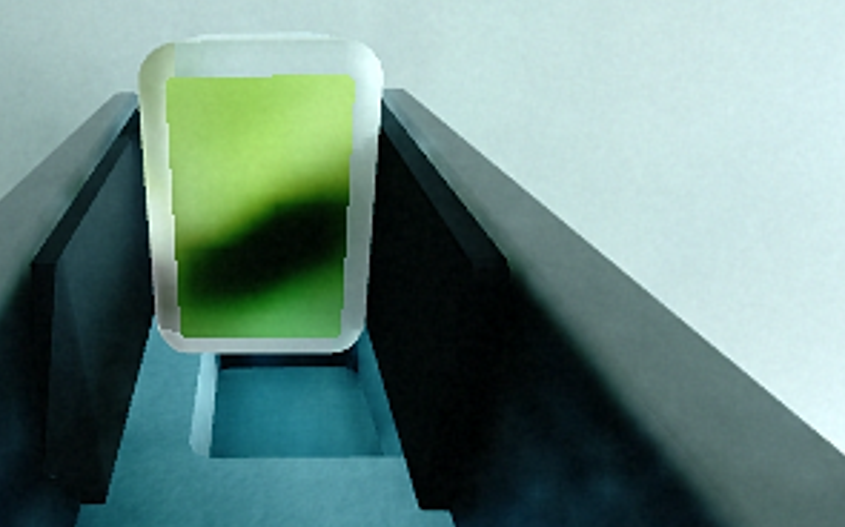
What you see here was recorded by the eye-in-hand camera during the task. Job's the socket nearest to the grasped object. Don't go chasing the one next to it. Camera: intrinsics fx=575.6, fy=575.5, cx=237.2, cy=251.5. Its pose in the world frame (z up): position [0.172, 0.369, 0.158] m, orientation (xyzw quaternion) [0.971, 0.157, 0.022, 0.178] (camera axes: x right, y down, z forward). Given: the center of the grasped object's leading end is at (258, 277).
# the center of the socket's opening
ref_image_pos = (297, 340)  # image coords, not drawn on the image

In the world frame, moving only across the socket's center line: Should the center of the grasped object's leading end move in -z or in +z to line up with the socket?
+z
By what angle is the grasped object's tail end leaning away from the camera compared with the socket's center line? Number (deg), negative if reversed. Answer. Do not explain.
-1
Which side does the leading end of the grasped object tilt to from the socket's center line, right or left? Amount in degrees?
0°
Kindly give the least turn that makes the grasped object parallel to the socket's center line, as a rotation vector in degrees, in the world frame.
[-1, 0, 0]
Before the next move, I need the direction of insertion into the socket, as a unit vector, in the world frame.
[0.34, -0.94, 0.00]
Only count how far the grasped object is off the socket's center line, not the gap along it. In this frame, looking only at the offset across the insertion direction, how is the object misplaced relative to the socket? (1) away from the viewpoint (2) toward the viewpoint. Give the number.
1
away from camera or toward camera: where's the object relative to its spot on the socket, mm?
away from camera, 5.8 mm
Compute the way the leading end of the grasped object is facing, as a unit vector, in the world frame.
[0.33, -0.94, -0.02]
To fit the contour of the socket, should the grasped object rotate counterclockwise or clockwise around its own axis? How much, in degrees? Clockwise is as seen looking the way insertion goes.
Counterclockwise, 1°
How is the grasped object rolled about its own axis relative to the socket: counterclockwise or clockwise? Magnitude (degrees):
Clockwise, 1°
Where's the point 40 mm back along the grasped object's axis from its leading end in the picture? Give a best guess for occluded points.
(257, 58)
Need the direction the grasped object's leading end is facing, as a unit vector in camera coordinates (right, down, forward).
[0.02, 0.93, 0.37]
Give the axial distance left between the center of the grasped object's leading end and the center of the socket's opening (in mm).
10.3 mm
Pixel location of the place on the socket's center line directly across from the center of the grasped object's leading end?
(298, 290)
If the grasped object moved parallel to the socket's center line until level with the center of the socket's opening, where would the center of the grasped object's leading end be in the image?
(259, 325)
